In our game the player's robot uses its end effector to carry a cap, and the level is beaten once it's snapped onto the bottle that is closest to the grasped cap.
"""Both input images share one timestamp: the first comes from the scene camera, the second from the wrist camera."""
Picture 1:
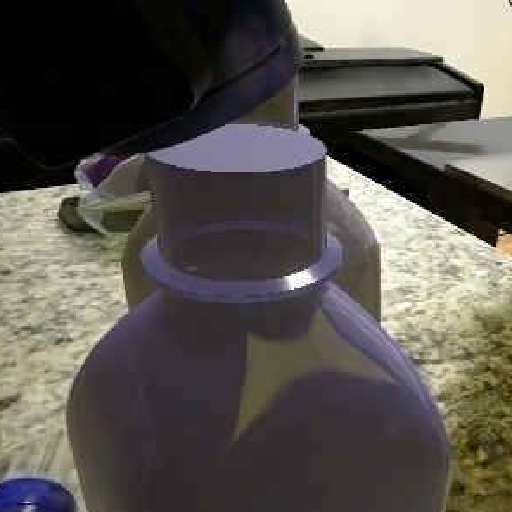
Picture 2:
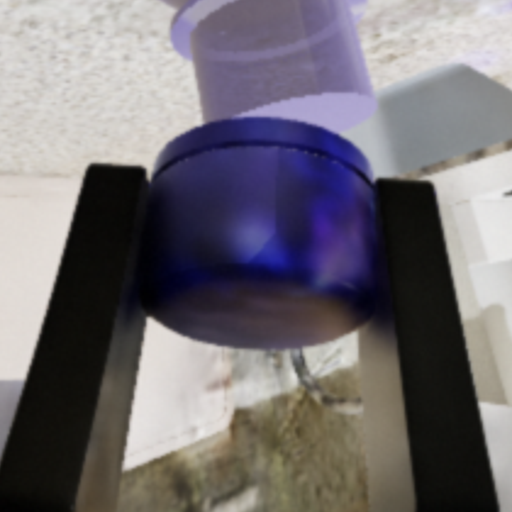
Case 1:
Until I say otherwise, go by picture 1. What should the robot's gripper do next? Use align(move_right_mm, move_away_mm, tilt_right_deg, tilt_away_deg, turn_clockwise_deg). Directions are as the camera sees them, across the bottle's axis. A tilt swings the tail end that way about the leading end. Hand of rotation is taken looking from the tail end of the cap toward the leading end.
align(4.9, 4.8, 22, 6, 0)
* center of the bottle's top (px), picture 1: [238, 144]
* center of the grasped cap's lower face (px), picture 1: [196, 93]
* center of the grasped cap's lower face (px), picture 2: [263, 182]
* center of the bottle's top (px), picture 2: [292, 126]
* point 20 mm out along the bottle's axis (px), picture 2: [322, 261]
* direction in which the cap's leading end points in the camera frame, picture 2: [0.03, -0.78, 0.62]
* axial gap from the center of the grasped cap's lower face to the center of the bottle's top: 8.1 mm
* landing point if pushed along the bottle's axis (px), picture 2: [252, 127]
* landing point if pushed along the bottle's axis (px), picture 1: [203, 154]
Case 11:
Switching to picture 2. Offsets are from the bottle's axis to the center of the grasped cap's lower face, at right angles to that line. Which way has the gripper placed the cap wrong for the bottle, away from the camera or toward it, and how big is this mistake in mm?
Toward the camera, 3.6 mm.
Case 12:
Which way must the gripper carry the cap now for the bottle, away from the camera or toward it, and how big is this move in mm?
Away from the camera, 3.6 mm.
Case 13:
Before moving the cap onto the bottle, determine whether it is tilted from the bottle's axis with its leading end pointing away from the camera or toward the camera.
away
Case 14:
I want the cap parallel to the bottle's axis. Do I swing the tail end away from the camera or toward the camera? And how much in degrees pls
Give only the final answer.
away, 20°
